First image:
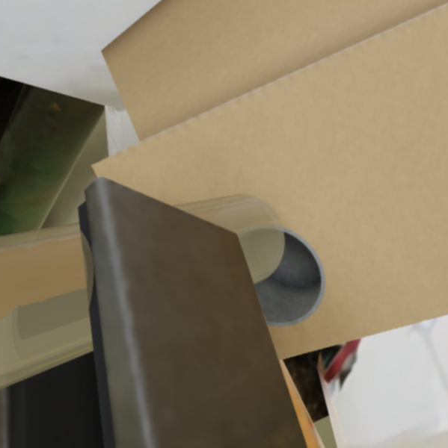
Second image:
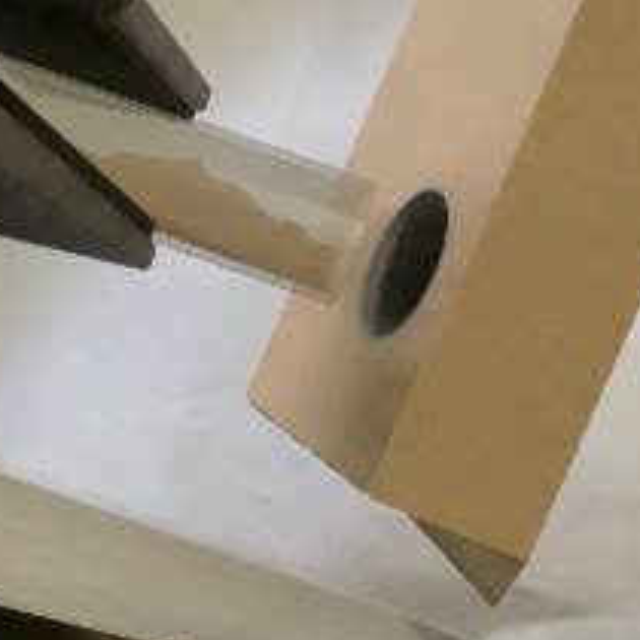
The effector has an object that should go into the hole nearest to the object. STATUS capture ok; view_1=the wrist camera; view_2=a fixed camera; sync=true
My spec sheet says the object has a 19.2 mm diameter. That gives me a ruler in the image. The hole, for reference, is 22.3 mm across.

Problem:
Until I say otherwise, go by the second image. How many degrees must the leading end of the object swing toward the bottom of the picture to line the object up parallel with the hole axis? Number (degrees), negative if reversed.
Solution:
+3.7

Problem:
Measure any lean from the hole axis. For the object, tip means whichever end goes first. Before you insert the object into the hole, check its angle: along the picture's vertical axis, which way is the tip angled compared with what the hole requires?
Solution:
Up

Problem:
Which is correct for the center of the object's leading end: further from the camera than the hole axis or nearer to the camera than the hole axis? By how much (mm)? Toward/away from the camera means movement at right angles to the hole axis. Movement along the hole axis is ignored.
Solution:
further, 10.8 mm

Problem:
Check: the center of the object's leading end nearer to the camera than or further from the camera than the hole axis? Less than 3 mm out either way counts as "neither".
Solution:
further

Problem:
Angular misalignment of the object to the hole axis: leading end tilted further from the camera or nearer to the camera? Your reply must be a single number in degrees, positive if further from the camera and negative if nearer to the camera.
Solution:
-14.2
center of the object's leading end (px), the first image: (244, 238)
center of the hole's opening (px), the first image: (271, 276)
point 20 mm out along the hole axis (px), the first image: (240, 317)
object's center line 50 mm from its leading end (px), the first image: (87, 284)
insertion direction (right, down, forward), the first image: [0.32, -0.28, 0.90]
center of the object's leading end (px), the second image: (353, 243)
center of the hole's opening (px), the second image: (403, 263)
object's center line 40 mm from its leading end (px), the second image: (94, 152)
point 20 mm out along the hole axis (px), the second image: (278, 209)
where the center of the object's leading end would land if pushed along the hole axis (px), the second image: (375, 253)
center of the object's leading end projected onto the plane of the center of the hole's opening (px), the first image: (250, 232)
